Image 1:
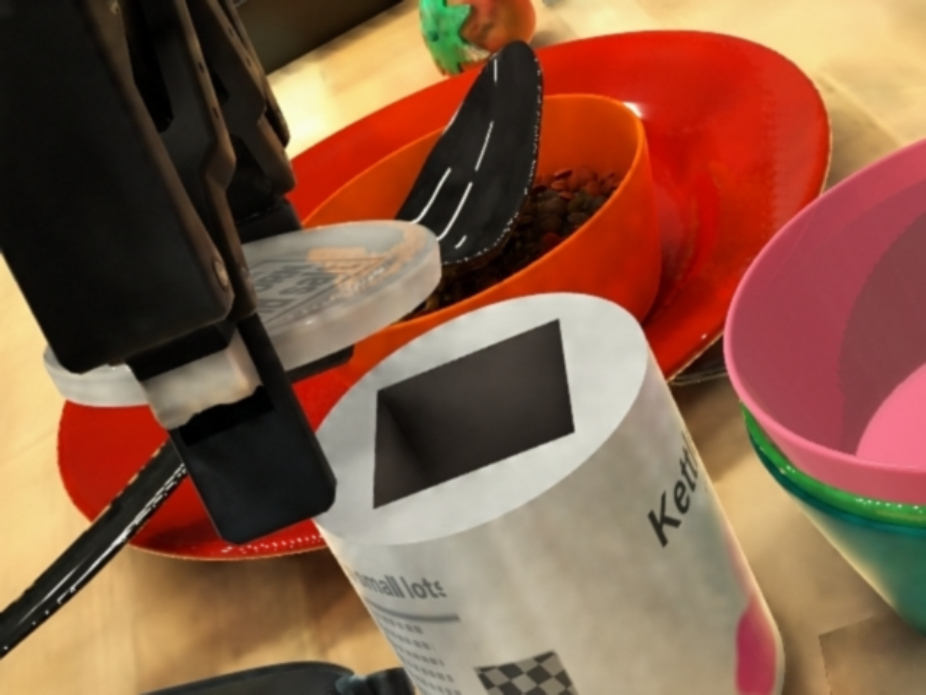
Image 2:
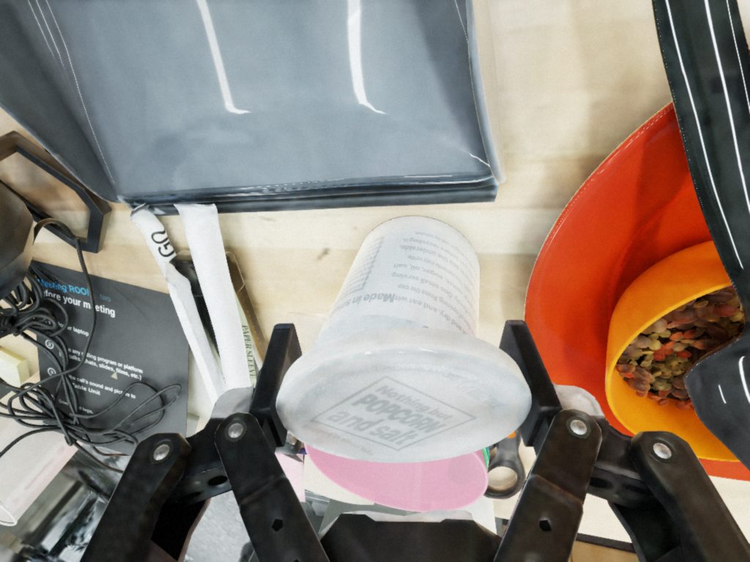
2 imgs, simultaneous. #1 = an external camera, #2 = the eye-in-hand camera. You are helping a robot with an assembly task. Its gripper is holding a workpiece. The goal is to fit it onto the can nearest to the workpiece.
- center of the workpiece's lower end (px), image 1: (250,324)
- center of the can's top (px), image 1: (469,409)
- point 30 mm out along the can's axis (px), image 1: (403,289)
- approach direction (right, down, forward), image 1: [0.41, 0.77, 0.49]
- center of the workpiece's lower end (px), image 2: (401,397)
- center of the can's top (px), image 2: (390,379)
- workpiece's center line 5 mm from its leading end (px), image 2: (401,412)
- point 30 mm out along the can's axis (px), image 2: (374,440)
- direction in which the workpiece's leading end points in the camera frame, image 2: [0.00, -0.73, 0.69]
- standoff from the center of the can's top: 31.8 mm
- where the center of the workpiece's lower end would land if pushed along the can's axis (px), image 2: (415,331)
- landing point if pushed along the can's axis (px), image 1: (324,445)

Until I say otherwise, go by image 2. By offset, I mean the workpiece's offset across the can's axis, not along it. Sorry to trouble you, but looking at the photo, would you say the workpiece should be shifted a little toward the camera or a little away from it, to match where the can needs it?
away

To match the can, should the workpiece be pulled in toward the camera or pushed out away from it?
Pushed out

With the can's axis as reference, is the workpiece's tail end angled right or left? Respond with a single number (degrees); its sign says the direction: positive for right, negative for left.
+14.3

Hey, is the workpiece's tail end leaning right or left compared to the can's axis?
right

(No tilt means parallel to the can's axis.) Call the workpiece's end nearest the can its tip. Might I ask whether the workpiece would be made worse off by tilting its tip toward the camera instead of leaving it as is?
Yes

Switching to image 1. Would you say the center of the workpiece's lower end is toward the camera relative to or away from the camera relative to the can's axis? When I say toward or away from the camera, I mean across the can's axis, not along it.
away

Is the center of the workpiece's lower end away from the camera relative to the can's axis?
yes
